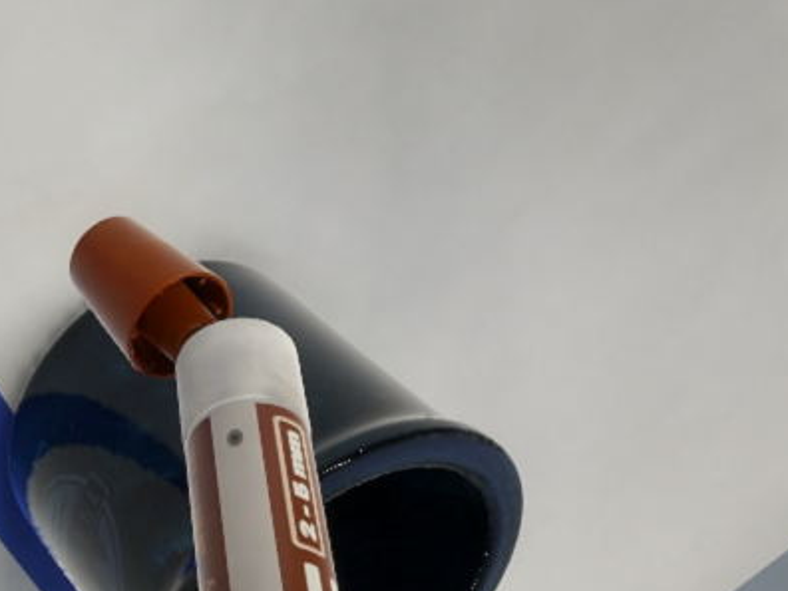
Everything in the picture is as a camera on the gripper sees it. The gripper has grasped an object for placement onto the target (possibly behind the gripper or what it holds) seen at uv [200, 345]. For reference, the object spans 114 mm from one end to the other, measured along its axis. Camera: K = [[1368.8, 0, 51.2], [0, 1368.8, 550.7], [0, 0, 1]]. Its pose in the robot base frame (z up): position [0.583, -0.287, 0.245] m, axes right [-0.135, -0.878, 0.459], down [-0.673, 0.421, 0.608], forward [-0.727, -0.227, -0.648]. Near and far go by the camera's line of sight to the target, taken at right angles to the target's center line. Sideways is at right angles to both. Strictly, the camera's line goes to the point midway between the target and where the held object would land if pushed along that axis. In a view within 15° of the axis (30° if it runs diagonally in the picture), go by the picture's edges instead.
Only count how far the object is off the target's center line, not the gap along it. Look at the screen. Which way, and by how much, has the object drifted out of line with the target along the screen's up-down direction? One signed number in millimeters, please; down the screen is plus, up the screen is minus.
-2 mm
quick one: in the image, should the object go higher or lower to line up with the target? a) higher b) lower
b
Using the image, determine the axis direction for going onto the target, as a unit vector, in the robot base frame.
[0.00, 0.00, -1.00]
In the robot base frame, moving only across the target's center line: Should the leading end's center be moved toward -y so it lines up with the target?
no
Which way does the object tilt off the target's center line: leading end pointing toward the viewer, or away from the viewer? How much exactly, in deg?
away, 12°
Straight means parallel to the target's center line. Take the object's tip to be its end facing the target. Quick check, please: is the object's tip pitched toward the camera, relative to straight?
No
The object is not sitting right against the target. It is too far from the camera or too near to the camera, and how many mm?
Too far from the camera, by 1 mm.
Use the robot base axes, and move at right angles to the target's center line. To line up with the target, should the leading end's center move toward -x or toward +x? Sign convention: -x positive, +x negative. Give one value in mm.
0
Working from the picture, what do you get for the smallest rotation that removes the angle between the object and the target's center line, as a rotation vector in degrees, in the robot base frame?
[27, 4, 0]
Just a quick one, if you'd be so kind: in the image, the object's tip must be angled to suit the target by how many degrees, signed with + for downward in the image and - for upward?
+25°
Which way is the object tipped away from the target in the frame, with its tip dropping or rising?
rising
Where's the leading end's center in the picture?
x=236, y=363
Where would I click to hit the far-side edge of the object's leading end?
x=265, y=398
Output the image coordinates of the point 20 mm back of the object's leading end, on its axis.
x=249, y=462
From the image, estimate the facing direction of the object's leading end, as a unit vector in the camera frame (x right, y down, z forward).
[-0.01, -0.77, 0.63]
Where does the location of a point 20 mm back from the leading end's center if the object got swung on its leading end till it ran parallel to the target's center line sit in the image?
x=315, y=438
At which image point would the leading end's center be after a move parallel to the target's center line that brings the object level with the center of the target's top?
x=211, y=339
